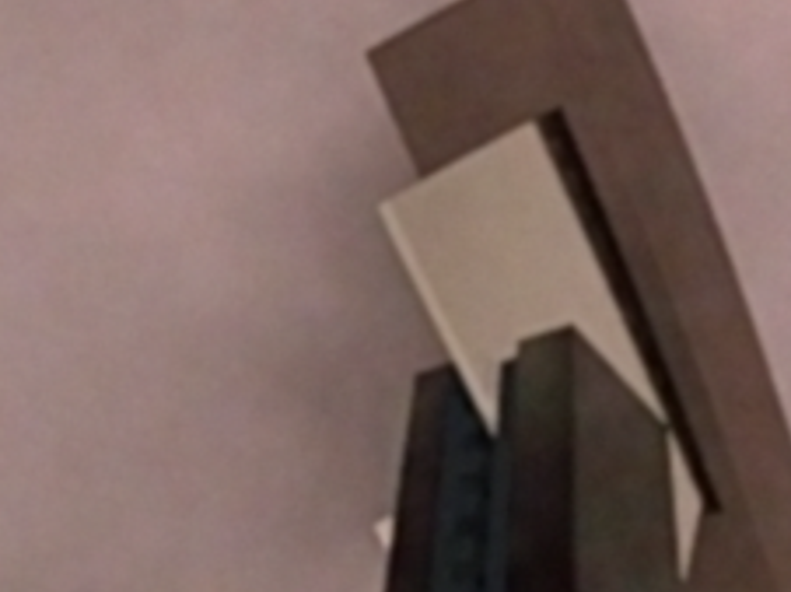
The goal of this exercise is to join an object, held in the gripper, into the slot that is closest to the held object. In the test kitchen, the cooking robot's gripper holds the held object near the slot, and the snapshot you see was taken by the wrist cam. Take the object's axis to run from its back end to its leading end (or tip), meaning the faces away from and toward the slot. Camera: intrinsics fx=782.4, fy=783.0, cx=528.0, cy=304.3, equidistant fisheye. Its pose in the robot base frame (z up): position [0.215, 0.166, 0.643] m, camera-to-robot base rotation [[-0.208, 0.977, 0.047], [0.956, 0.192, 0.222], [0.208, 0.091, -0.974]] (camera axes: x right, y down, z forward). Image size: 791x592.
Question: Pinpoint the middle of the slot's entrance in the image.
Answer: (638, 328)
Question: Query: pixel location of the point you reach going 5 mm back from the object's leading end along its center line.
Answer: (615, 346)
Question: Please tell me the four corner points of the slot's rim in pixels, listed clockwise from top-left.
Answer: (534, 116), (561, 105), (724, 512), (699, 517)
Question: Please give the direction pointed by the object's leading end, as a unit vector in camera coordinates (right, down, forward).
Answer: [0.30, -0.40, 0.87]
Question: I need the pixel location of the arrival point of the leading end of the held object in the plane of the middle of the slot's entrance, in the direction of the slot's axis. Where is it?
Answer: (628, 320)
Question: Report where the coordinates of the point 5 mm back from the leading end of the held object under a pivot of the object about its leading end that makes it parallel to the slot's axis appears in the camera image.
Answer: (612, 344)
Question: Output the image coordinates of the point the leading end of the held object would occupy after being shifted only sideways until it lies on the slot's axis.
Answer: (632, 337)
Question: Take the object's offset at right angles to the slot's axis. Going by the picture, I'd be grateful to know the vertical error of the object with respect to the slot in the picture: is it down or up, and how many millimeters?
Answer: Up, 0.9 mm
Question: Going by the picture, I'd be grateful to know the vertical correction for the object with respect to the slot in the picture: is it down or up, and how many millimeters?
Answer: Down, 0.9 mm
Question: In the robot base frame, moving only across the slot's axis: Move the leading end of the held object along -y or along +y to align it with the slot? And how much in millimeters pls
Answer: +y, 1.5 mm
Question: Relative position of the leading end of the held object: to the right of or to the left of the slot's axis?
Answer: left
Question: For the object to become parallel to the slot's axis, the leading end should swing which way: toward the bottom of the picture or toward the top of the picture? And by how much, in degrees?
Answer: down, 2 degrees
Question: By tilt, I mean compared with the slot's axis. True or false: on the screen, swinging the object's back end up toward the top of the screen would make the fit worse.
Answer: False
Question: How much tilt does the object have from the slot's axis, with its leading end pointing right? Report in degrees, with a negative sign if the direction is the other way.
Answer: -5
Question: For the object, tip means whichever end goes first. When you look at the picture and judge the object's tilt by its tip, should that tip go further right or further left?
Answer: The tip should go further right.
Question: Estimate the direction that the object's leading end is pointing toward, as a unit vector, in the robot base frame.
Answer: [-0.42, 0.40, -0.82]
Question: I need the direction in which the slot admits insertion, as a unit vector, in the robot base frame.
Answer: [-0.39, 0.48, -0.79]
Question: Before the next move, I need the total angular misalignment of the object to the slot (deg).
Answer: 5 degrees
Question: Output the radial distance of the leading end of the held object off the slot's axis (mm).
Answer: 1.7 mm
